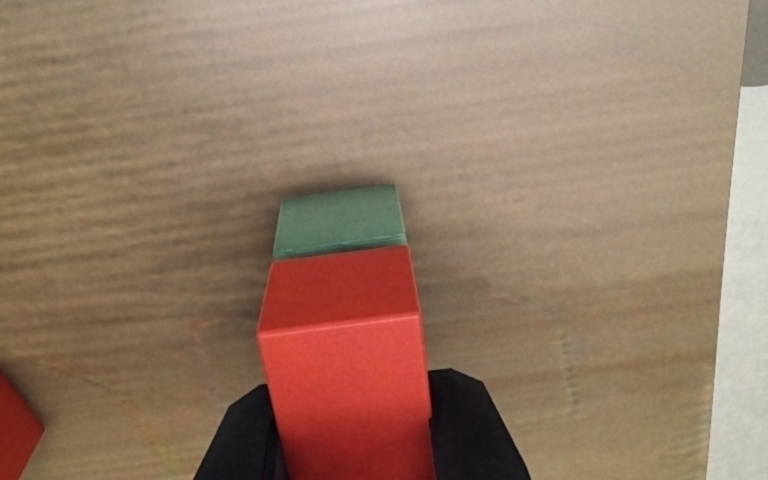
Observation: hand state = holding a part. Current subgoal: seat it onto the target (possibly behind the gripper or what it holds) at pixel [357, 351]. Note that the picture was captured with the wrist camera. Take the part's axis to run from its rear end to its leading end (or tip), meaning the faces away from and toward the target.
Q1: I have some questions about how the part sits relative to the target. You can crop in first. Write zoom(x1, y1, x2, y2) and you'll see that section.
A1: zoom(160, 90, 550, 480)
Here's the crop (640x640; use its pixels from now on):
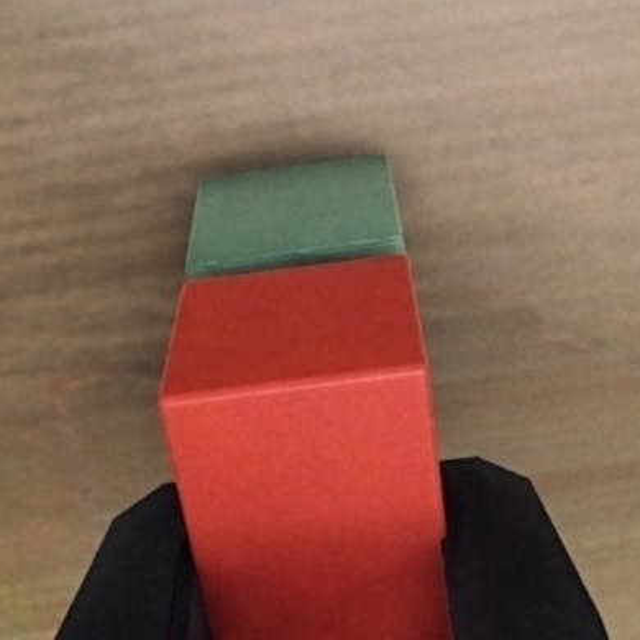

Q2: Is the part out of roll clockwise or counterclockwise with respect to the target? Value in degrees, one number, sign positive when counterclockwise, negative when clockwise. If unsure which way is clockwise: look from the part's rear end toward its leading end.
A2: 0

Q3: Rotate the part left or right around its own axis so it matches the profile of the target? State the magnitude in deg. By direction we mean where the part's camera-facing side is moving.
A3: 0 deg

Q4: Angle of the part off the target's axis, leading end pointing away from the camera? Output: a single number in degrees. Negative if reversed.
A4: 2

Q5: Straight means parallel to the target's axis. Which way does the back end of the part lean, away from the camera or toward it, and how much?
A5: Toward the camera, 2 degrees.

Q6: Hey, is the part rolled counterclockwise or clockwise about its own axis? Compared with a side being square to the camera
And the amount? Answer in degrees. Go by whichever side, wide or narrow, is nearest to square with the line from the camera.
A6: 7 deg counterclockwise

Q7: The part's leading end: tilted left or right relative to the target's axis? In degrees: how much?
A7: 1 deg right

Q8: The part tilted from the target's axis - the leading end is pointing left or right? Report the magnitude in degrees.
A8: 1 deg right
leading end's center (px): (324, 453)
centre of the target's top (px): (324, 429)
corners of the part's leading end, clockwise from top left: (181, 279), (407, 250), (447, 603), (253, 627)
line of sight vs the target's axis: 36 deg
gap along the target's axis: 6 mm
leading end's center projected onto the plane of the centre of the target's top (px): (323, 429)
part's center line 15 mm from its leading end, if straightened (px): (327, 523)
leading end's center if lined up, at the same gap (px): (325, 453)
